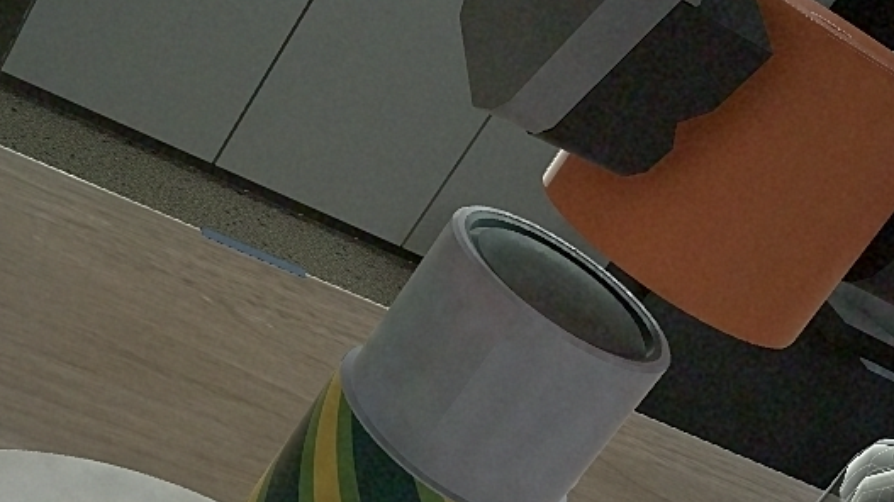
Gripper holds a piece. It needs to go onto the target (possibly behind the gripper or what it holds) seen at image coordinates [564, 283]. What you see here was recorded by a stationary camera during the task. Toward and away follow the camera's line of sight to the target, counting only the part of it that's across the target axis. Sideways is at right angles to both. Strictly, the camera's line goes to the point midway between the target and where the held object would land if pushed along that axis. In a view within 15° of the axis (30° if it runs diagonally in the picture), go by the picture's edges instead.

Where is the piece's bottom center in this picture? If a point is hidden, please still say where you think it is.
(666, 256)
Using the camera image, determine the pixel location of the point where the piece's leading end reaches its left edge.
(544, 172)
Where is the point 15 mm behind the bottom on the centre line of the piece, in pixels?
(767, 116)
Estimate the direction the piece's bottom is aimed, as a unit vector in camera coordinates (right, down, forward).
[-0.50, 0.78, 0.38]
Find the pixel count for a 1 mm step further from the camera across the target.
3.2
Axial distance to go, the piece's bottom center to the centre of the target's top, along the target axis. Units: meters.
0.0082 m
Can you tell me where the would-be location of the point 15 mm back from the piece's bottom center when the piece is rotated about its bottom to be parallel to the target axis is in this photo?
(771, 119)
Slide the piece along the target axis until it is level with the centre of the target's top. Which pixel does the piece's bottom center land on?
(613, 325)
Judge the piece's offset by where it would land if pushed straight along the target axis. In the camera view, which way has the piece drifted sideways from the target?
To the right
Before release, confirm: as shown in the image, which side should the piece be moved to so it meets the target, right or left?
Left
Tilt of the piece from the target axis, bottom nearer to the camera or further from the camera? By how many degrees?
1° nearer
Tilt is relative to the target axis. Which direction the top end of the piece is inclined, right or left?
It is inclined to the left.
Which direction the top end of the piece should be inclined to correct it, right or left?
It should be inclined to the right.
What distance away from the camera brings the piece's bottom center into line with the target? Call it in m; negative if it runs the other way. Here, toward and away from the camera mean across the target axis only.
0.0015
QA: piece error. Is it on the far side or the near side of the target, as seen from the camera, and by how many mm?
Near side, 1.5 mm
